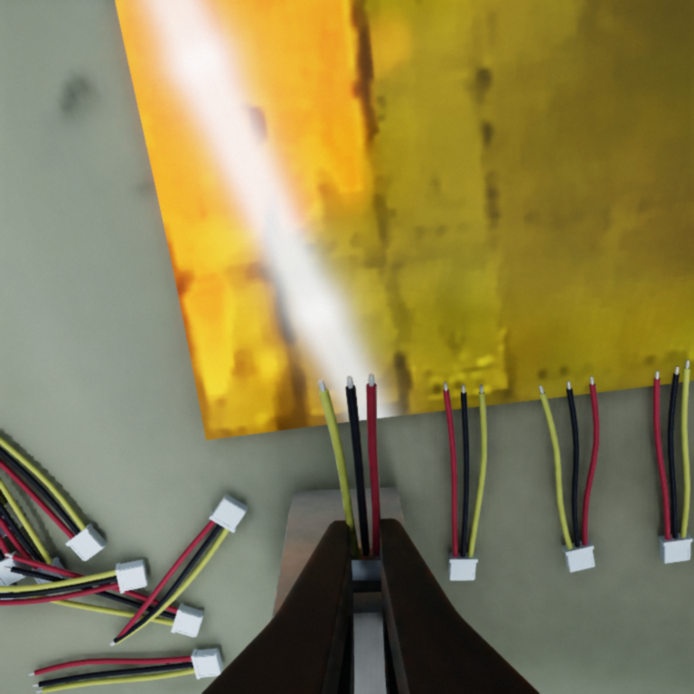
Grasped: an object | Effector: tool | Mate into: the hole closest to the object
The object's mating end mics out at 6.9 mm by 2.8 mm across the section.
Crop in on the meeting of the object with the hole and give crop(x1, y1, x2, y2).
crop(240, 380, 510, 650)
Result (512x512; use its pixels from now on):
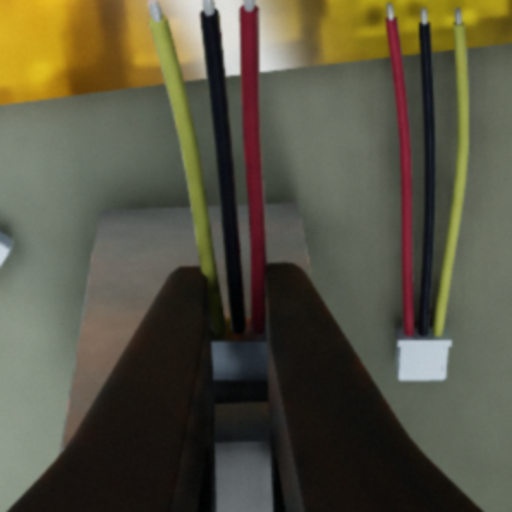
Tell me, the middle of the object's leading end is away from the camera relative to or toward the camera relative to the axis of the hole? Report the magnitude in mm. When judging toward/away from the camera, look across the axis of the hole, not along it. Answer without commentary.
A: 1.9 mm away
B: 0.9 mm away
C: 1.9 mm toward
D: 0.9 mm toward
C
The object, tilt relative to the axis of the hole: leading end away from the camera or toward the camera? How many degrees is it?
22° away
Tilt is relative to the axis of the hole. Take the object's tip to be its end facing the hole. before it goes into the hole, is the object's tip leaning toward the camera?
no
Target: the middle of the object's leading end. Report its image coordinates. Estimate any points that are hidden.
(240, 370)
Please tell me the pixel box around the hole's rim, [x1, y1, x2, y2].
[197, 371, 289, 404]
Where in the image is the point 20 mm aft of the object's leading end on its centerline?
(234, 229)
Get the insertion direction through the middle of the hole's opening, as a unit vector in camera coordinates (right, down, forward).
[0.04, 0.97, 0.25]
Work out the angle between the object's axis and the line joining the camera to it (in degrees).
34
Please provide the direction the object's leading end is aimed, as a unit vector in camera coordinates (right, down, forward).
[0.04, 0.80, 0.59]
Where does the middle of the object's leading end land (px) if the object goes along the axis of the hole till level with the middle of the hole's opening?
(241, 400)
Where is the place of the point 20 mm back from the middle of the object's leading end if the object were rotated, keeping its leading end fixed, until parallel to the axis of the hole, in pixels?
(233, 174)
